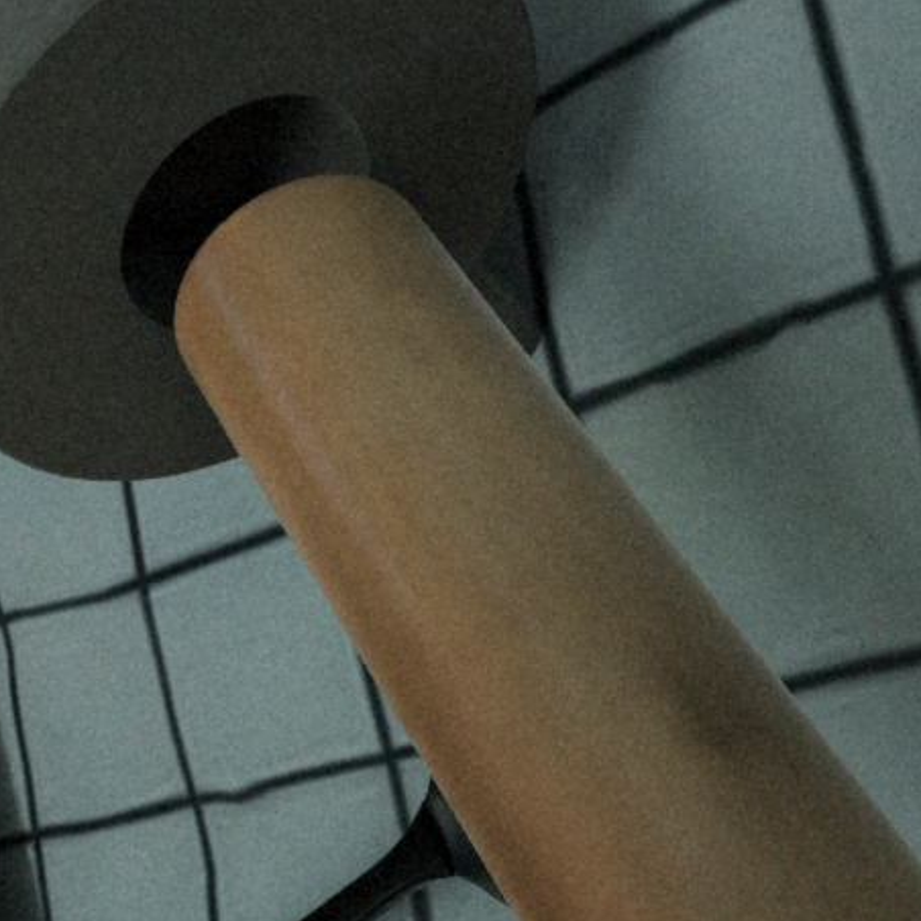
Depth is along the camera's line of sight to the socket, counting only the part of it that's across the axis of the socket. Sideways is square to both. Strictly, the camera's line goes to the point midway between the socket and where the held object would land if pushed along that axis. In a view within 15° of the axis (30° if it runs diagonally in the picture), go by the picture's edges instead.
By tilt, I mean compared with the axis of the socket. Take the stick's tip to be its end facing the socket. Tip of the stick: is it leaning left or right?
Right.
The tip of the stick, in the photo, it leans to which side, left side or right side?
right
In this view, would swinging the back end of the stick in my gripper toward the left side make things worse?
Yes
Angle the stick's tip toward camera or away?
toward
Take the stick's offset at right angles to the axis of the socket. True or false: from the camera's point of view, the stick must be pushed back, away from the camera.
True
